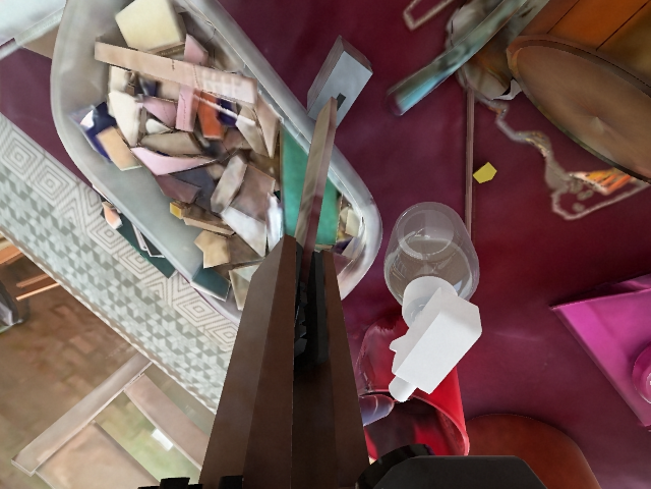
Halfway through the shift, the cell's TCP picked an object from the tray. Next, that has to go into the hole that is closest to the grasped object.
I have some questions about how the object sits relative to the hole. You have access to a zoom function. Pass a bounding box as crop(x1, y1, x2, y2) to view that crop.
crop(260, 20, 420, 180)
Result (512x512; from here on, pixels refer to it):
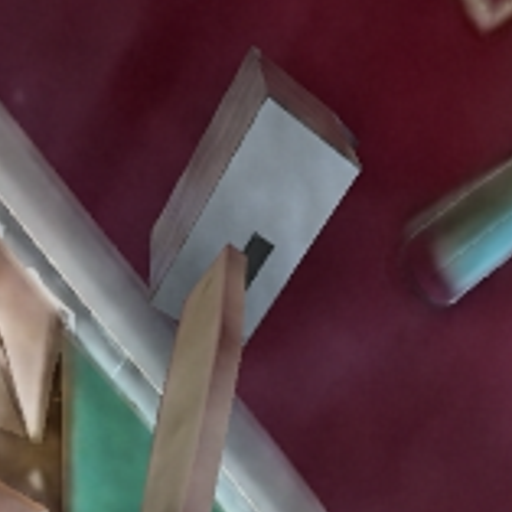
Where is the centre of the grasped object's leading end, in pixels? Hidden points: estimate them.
(214, 278)
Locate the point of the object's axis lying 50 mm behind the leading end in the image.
(176, 493)
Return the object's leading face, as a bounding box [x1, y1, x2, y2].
[184, 241, 247, 312]
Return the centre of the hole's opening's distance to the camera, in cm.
17.3 cm
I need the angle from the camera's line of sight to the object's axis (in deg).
32 degrees
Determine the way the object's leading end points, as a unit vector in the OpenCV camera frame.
[0.11, -0.84, 0.53]
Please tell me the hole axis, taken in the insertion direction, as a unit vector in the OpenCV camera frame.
[-0.03, -0.72, 0.69]
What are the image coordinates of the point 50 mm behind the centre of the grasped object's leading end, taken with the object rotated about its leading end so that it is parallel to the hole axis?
(228, 428)
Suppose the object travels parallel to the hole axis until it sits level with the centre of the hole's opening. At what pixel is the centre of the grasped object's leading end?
(212, 250)
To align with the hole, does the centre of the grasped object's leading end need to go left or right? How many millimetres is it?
Right, 4.2 mm
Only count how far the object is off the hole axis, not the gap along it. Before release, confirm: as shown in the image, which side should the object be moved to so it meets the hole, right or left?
Right
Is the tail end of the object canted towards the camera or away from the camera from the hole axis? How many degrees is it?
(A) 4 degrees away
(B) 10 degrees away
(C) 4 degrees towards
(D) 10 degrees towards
B
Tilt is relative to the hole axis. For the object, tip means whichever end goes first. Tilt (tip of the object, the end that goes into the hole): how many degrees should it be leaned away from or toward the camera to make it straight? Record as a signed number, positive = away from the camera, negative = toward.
10°
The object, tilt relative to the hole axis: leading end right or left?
Right
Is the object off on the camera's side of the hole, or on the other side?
the camera's side
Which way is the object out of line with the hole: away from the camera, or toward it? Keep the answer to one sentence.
It is out of line toward the camera.
